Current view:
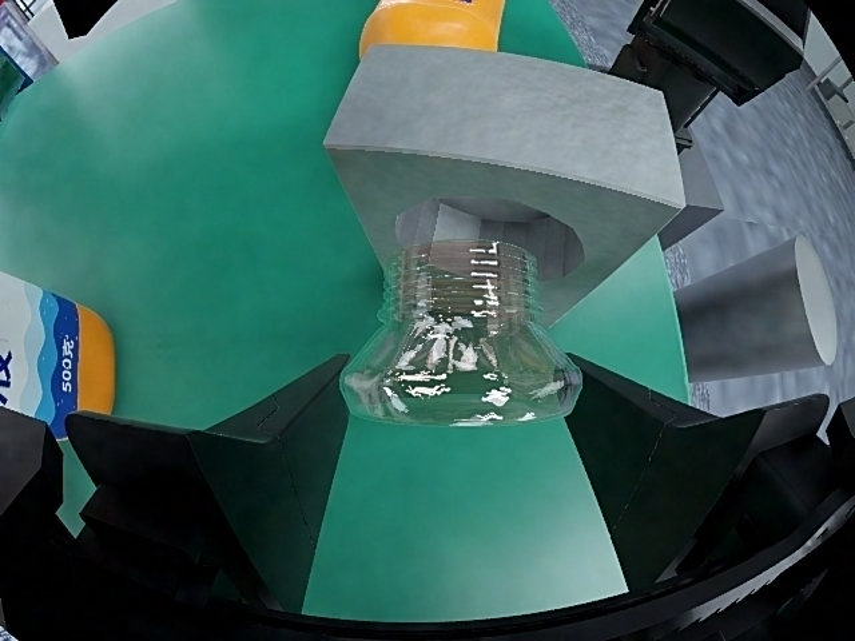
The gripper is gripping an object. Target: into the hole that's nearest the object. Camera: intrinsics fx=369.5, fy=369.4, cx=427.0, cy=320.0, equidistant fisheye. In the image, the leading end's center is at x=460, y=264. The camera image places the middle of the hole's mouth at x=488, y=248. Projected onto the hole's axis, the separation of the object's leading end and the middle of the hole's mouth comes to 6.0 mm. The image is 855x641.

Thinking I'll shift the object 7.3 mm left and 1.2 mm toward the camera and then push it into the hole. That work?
No. That move goes the wrong way. Swing the object's rear end 10° left and 5° toward the camera, pivoting on its leading end. Shift the object 7.3 mm right and 1.2 mm toward the camera. Then push it straight in.
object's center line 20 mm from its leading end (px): x=461, y=333
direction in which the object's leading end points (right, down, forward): [0.00, -0.99, 0.15]
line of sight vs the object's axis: 73°
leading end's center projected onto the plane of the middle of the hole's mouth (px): x=463, y=246
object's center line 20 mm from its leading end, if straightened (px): x=448, y=331
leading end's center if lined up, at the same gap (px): x=485, y=267
